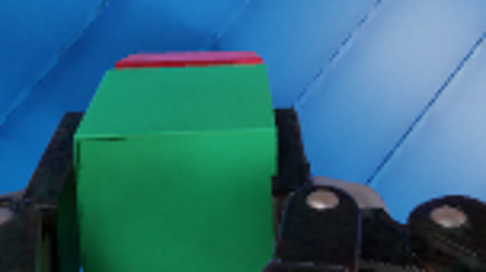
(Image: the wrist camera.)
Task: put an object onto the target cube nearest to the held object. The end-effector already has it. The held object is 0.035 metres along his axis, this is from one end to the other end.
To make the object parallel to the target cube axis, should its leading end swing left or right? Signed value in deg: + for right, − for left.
-1
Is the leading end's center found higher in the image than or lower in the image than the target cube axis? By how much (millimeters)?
higher, 0.1 mm
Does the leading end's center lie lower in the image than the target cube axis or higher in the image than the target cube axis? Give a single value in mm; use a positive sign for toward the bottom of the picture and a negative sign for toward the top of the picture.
-0.1
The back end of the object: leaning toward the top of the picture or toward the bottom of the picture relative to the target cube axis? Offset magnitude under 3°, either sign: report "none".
down
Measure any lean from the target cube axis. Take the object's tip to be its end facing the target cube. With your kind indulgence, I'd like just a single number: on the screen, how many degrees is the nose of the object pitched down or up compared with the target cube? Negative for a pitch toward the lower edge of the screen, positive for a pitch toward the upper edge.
+15°
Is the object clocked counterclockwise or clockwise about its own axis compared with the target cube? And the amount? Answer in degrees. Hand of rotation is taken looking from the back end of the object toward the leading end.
counterclockwise, 1°
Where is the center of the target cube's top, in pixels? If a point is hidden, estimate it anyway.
(190, 136)
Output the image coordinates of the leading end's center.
(189, 141)
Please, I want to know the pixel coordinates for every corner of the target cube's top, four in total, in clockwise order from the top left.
(113, 61), (264, 57), (267, 212), (113, 218)
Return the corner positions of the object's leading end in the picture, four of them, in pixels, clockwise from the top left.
(107, 68), (266, 63), (269, 211), (114, 217)
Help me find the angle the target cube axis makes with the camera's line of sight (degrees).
9°
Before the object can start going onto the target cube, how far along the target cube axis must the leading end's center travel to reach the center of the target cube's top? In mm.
Hard to tell from nearly end-on: probably 3 to 22 mm. A look from the side would help.
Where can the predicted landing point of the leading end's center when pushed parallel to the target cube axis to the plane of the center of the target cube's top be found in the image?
(190, 136)
